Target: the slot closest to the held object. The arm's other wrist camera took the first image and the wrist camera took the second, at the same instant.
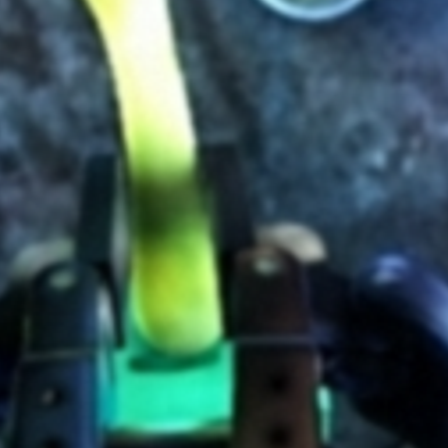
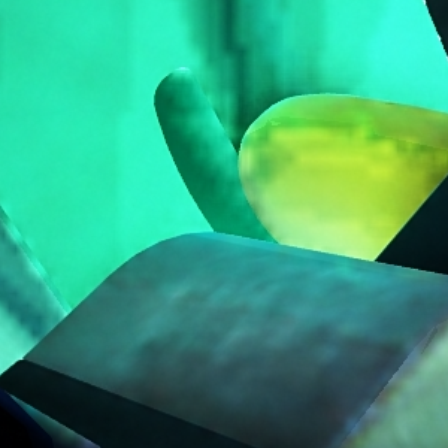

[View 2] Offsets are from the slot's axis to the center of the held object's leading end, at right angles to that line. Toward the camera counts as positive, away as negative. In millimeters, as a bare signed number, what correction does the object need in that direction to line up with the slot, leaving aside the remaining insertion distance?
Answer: 4.8
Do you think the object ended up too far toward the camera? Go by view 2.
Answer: No
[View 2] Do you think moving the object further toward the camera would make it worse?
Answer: No
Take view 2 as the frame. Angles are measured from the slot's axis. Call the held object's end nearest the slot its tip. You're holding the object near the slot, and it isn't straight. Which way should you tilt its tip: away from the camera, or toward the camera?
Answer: toward
